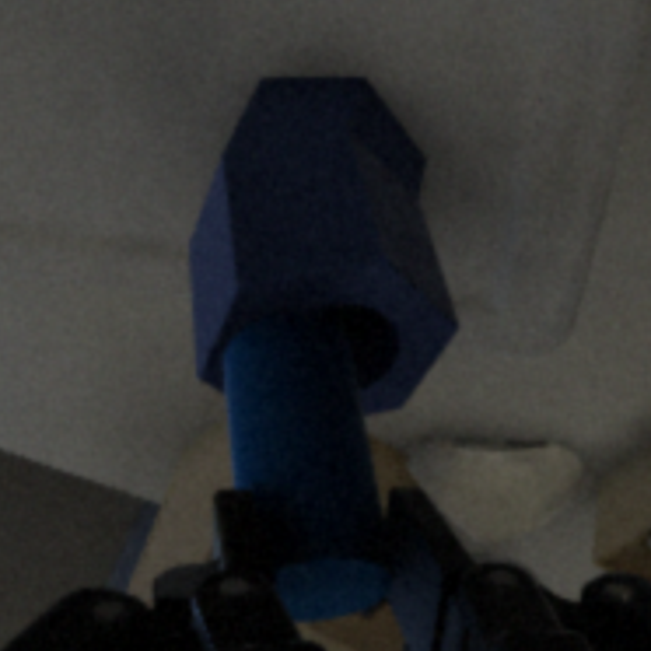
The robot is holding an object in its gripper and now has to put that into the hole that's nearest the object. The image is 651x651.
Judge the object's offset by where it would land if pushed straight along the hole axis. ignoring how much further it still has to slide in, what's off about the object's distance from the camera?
it's too close
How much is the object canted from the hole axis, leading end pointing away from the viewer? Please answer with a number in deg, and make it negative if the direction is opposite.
-1.0
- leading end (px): x=286, y=356
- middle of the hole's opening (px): x=328, y=354
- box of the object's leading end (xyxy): [222, 312, 349, 395]
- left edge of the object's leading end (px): x=223, y=366
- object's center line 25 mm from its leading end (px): x=299, y=446
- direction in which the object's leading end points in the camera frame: [-0.04, -0.82, 0.56]
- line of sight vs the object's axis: 50.9°
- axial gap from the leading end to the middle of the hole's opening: 1.8 mm
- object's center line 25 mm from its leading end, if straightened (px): x=299, y=445
